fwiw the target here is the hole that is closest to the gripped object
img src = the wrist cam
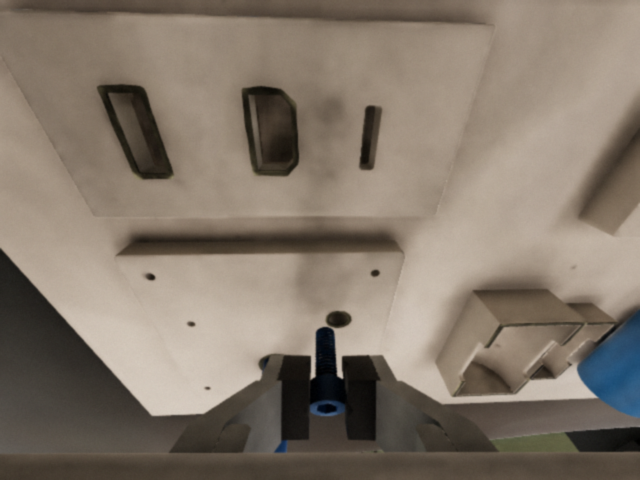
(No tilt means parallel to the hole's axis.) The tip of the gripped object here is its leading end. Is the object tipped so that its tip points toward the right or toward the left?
Its tip points toward the right.
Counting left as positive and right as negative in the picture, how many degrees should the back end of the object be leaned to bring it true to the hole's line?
-2°
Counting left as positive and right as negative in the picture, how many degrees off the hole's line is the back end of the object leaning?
2°
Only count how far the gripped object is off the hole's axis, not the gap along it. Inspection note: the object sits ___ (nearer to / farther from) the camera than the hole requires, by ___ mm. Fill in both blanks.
Nearer to, 4.3 mm
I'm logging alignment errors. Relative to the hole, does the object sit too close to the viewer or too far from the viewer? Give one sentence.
It sits too close to the viewer.
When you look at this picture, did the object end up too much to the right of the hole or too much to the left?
left
